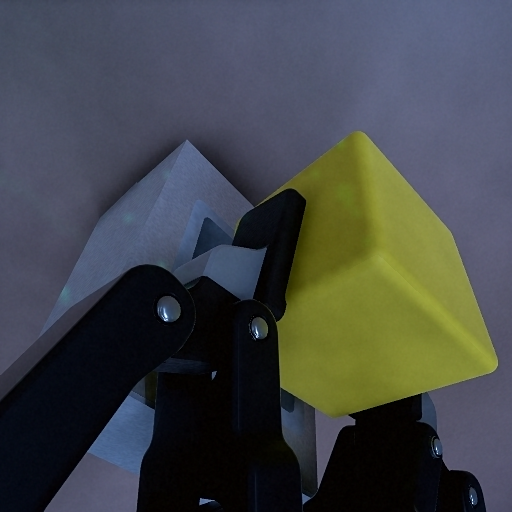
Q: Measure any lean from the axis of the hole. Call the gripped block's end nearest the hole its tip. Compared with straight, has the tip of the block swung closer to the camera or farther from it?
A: farther
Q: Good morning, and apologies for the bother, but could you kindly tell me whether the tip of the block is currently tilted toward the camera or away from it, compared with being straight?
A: Away
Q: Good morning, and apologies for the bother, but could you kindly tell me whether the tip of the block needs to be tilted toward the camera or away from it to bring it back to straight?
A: Toward
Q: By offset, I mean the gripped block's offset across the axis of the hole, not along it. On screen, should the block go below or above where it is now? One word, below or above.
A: above
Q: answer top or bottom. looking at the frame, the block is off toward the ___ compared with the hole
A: bottom
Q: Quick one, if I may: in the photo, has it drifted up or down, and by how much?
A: Down, 6.8 mm
